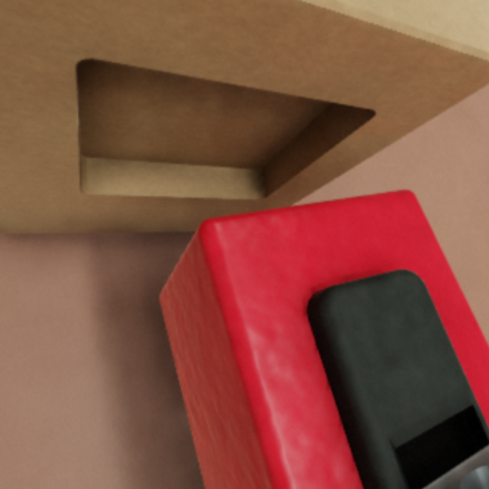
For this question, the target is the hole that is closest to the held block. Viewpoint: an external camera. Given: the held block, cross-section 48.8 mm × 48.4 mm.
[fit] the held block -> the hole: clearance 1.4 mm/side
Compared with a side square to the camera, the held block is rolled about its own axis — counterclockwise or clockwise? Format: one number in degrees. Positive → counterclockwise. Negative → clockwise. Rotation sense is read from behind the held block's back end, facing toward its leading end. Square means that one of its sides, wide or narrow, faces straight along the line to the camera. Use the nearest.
-29.9

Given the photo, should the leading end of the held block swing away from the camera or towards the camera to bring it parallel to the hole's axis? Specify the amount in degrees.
Towards, 4.6 degrees

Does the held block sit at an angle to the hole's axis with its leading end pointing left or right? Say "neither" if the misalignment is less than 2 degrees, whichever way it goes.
Left

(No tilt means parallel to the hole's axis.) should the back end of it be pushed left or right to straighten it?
left

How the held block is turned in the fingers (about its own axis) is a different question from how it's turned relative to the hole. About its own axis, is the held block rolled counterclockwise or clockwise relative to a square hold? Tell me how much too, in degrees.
0.0 degrees

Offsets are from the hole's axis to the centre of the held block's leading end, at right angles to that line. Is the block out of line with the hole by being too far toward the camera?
No
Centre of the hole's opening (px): (209, 158)
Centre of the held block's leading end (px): (271, 244)
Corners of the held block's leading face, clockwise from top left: (198, 215), (414, 184), (305, 258), (157, 292)
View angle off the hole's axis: 65.2 degrees
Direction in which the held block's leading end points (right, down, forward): [-0.31, -0.91, 0.28]
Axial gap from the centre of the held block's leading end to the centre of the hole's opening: 19 mm
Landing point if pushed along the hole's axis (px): (262, 171)
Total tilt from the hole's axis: 12.1 degrees
